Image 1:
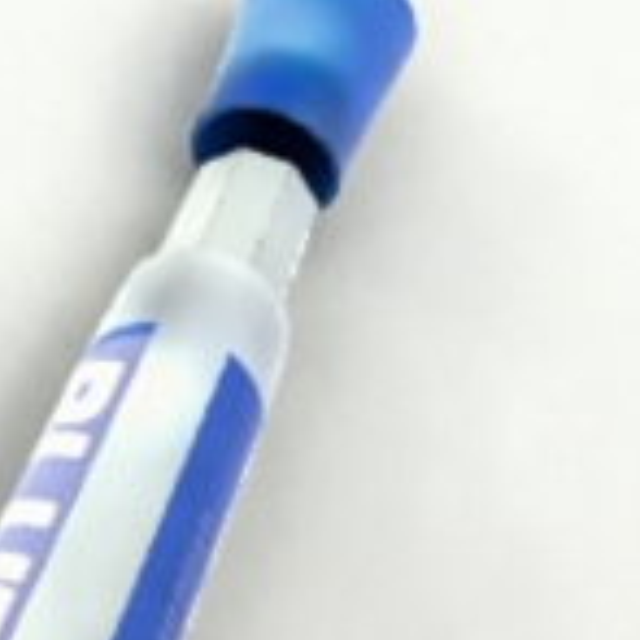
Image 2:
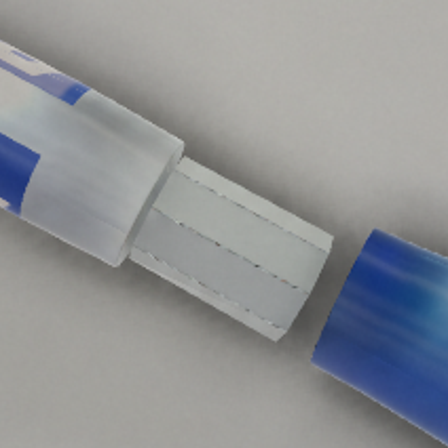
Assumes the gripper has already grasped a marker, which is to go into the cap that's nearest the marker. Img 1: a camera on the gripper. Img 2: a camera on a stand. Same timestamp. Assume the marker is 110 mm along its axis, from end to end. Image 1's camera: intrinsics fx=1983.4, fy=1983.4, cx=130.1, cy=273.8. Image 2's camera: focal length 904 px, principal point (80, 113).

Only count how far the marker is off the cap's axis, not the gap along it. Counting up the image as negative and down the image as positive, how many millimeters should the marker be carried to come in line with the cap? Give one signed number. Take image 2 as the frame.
-1 mm

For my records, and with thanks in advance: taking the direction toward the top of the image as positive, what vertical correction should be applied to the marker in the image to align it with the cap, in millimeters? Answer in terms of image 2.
+1 mm

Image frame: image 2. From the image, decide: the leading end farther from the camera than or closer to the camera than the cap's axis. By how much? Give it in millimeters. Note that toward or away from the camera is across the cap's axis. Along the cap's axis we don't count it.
Farther, 2 mm

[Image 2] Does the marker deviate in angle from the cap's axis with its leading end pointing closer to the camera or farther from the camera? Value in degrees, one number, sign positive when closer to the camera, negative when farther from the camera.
-10.7

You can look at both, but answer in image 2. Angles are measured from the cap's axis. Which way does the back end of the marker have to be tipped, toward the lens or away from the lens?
Away from the lens
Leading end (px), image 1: (254, 204)
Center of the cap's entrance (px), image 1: (264, 162)
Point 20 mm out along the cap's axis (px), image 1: (199, 305)
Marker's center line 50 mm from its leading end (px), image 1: (102, 551)
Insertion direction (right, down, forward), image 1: [0.35, -0.70, 0.62]
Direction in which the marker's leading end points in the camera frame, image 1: [0.29, -0.58, 0.76]
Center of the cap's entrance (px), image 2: (343, 295)
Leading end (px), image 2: (304, 289)
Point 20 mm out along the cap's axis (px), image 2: (174, 211)
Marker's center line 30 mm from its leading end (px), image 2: (64, 157)
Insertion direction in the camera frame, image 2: [0.84, 0.40, -0.37]
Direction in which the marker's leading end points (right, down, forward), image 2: [0.86, 0.47, -0.20]
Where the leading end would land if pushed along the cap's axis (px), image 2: (338, 306)
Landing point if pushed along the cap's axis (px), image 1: (266, 178)

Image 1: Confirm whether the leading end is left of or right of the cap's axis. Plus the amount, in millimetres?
Right, 1 mm

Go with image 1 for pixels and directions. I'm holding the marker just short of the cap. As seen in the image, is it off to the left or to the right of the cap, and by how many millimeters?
To the right, 1 mm
